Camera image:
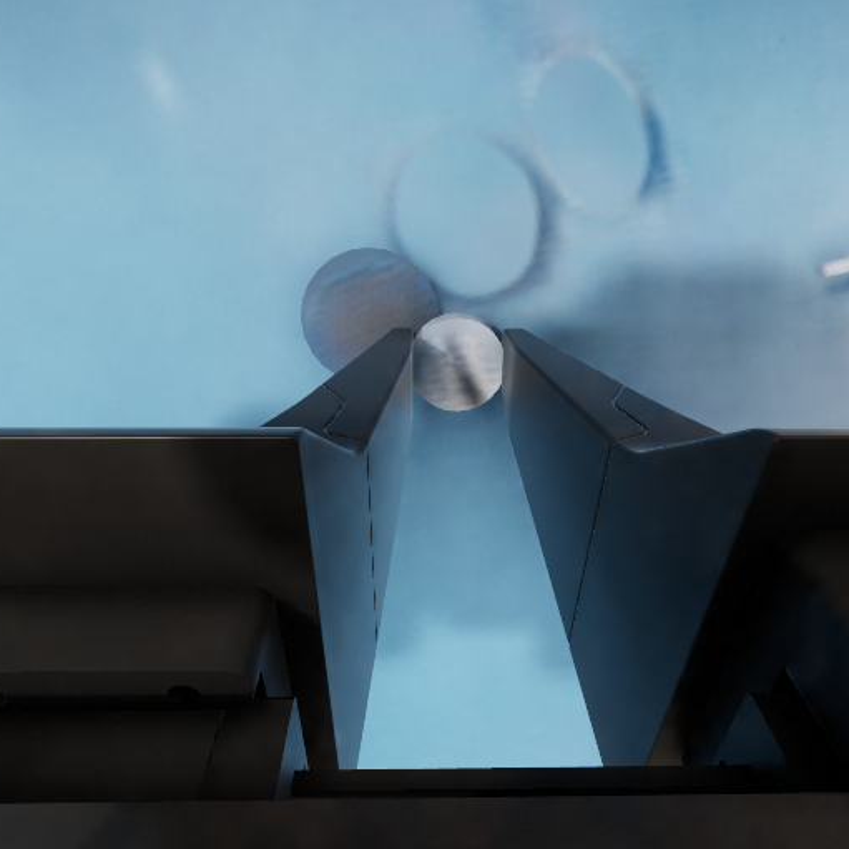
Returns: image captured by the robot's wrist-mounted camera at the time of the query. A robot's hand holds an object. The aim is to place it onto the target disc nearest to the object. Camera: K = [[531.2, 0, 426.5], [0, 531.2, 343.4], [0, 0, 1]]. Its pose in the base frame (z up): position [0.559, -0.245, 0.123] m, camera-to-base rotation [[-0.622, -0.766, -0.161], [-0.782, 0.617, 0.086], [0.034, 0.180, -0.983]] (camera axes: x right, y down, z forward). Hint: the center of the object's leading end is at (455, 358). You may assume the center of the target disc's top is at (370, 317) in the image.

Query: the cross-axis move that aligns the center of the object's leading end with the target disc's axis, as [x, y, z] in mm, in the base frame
[18.4, 9.0, 0.0]
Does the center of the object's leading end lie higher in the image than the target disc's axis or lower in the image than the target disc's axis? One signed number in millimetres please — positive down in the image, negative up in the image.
8.8
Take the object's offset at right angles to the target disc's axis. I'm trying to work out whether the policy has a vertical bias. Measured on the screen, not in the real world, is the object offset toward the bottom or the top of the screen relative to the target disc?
Bottom
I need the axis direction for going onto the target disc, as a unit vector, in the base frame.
[0.00, 0.00, -1.00]
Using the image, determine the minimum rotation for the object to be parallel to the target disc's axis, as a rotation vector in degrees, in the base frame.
[2, 2, 0]
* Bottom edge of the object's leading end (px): (454, 401)
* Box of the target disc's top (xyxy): [301, 248, 438, 383]
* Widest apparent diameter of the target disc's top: 138 px
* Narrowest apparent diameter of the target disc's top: 135 px
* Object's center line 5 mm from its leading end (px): (457, 364)
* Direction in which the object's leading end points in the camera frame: [-0.02, -0.23, 0.97]
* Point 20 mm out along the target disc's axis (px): (362, 331)
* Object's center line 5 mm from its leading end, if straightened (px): (457, 363)
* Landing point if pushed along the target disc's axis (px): (454, 356)
